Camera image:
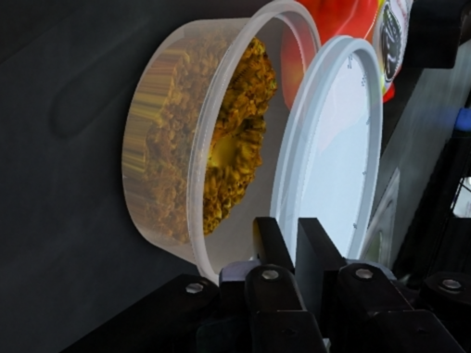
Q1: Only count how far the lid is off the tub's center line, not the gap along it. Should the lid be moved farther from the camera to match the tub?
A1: No
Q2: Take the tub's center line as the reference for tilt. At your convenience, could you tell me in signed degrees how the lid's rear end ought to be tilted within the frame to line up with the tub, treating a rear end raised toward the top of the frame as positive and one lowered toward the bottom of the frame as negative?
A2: -5°
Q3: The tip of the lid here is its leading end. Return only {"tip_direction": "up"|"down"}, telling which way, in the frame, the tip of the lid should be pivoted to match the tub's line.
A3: {"tip_direction": "up"}
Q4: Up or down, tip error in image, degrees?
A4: Down 5°
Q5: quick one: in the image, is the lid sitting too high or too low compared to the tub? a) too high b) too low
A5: b
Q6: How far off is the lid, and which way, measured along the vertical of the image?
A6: 7.6 mm toward the bottom
